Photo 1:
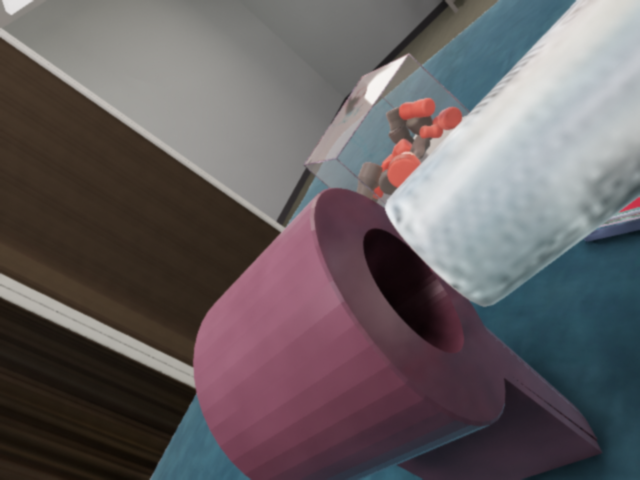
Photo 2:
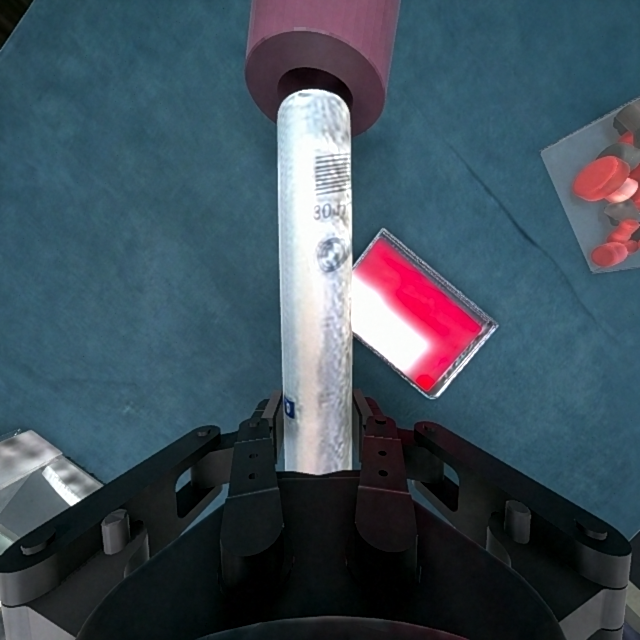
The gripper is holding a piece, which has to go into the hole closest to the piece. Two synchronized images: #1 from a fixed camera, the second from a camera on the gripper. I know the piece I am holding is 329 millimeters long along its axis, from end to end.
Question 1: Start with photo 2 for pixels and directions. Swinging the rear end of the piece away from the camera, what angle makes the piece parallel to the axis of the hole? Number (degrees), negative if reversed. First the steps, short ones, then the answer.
Leading end at (313, 114)
50 mm back along its center line: (315, 220)
If it were straight, that would be at (300, 219)
The difference has a component of 0.5 px towards the camera
At about 0.55 px/mm, that's 0.5 / 0.55 = 0.9 mm
Its rear end leans asin(0.9 / 50) = 1° that way, so its leading end points away from the camera
Answer: 1

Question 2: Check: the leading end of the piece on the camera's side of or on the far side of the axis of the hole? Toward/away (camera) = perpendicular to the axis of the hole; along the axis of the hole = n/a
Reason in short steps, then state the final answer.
Photo 2: leading end at (313, 114), hole at (315, 100)
Photo 1: leading end at (432, 253), hole at (414, 284)
Let g be the gap along the axis, d the offset away from photo 2's camera, and s the offset to the right in photo 2
s ≈ 0.1 mm
In photo 2 it looks 5.6 mm out along the axis: 0.83 g + 0.56 d = 5.6
In photo 1 it looks -3.3 mm across the axis (down is positive): 0.84 d - 0.54 s = -3.3
Solving: g = 9.4 mm, d = -3.9 mm
Answer: Camera's side

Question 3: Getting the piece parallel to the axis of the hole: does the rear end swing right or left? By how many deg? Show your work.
Leading end at (313, 114)
50 mm back along its center line: (315, 220)
If it were straight, that would be at (300, 219)
The difference has a component of 14.9 px right
At about 1.97 px/mm, that's 14.9 / 1.97 = 7.6 mm
Its rear end leans asin(7.6 / 50) = 9° that way, so its leading end points left
Answer: Left, 9°

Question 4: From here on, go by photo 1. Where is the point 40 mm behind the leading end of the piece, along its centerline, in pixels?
(575, 123)

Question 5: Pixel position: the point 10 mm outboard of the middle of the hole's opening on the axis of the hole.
(445, 261)

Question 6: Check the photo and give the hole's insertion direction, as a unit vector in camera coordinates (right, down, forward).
[-0.64, 0.61, 0.46]

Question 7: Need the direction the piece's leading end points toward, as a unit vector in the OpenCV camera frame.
[-0.64, 0.69, 0.34]

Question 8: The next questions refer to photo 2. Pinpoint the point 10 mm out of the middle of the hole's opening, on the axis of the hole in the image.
(312, 121)

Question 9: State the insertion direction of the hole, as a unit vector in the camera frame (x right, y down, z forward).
[0.14, -0.99, -0.10]

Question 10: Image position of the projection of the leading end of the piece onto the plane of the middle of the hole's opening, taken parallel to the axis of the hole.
(316, 94)

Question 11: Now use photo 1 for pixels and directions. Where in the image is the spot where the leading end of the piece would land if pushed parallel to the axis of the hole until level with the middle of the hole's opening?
(404, 275)

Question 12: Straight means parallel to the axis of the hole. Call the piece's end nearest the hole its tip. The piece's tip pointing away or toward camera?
toward

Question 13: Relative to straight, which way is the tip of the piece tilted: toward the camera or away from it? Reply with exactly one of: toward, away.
toward
